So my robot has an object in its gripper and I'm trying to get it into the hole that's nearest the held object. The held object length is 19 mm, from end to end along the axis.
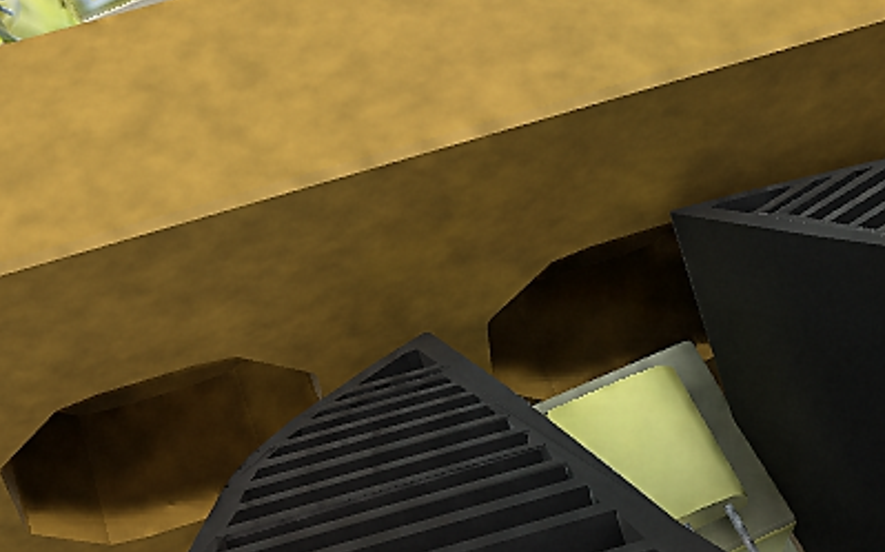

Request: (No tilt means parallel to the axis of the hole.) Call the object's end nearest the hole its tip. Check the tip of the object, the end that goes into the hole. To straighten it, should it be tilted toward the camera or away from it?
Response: Away from it

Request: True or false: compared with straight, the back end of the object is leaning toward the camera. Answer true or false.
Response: false

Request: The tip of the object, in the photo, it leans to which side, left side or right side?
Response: left

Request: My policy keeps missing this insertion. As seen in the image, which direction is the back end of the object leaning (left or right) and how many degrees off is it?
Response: Right, 4.2 degrees

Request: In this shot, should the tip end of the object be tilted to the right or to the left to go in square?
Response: It should be tilted to the right.

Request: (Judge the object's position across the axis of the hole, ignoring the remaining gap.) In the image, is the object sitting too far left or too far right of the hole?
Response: Left

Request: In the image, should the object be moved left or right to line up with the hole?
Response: Right

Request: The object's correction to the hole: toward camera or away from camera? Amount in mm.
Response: Toward camera, 2 mm.

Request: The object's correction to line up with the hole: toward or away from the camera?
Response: Toward

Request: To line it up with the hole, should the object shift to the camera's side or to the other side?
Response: the camera's side
